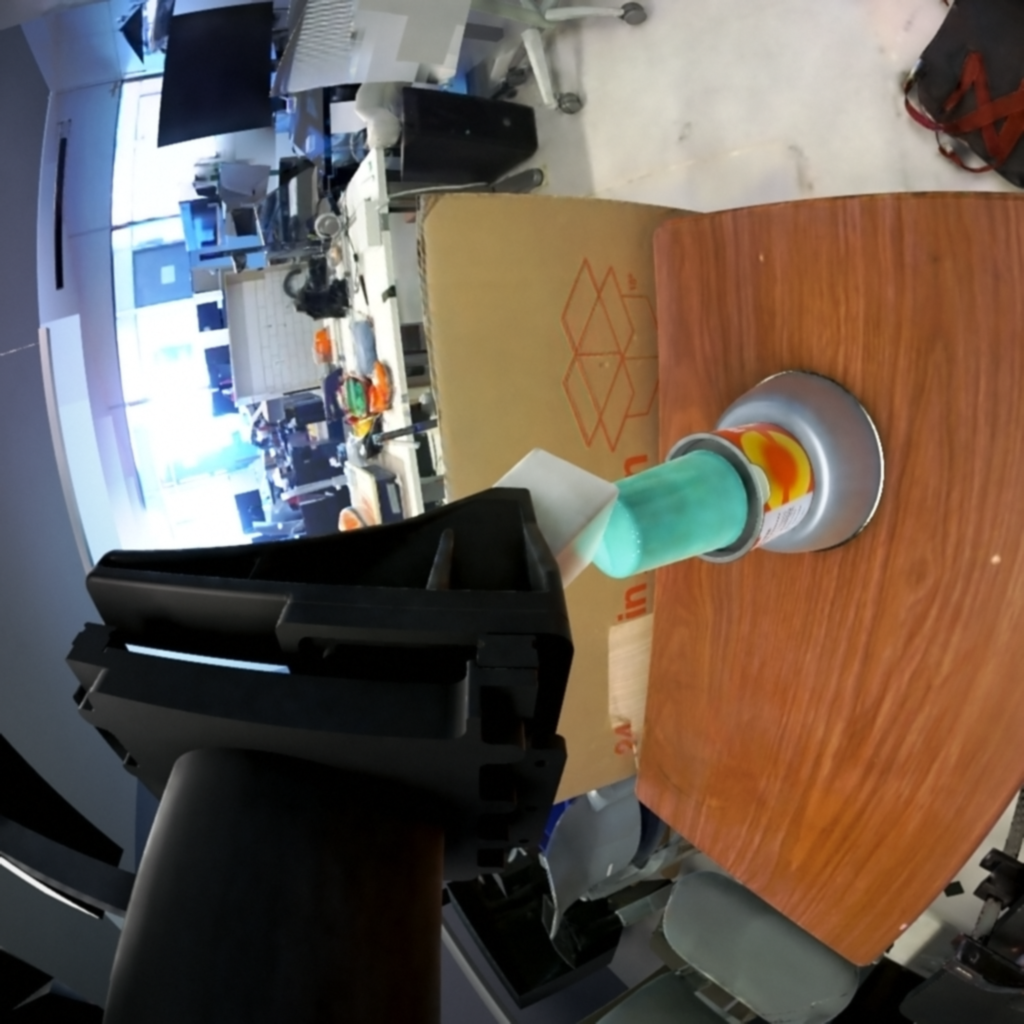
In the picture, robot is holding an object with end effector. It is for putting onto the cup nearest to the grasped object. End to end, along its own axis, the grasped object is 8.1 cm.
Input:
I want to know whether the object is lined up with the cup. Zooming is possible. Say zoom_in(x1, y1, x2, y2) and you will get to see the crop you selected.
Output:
zoom_in(400, 330, 740, 670)
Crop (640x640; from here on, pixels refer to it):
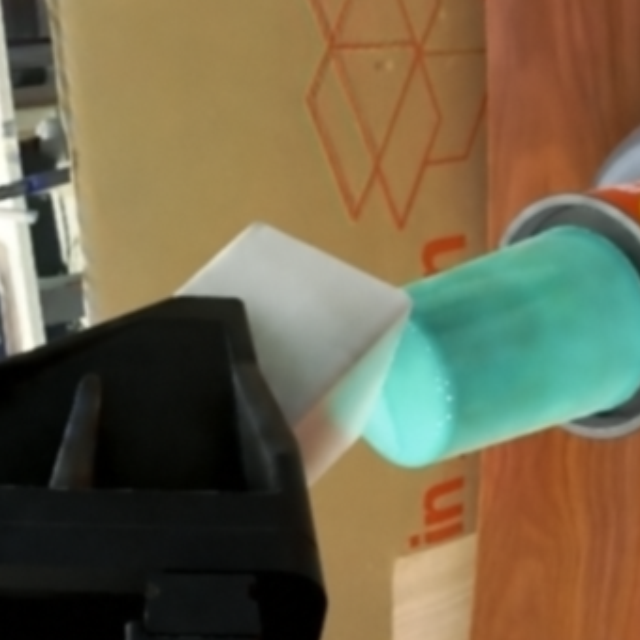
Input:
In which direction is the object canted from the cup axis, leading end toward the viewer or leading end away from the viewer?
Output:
away
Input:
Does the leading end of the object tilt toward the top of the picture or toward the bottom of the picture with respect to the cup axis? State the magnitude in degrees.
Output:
18 degrees up
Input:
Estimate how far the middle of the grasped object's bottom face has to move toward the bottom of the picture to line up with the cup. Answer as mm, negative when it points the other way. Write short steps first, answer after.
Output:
Leading end at (311, 328), cup at (389, 384)
Gap along the axis ≈ 21.5 mm
Pushed straight on, it lands at (392, 306)
Its miss has a component of 74.1 px toward the top of the picture
Scale that way ≈ 4.69 px/mm
Offset = 74.1 / 4.69 = 15.8 mm
Answer: 15.8
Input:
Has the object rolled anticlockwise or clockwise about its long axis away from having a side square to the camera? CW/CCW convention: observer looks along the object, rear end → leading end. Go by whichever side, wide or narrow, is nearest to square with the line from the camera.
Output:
anticlockwise
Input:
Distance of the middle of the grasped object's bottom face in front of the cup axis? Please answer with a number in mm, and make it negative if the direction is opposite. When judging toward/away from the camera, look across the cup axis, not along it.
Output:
9.0
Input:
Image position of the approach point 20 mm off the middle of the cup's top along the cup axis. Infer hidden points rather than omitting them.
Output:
(316, 409)
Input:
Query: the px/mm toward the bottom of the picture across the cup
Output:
4.6
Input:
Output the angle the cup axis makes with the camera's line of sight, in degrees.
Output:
52
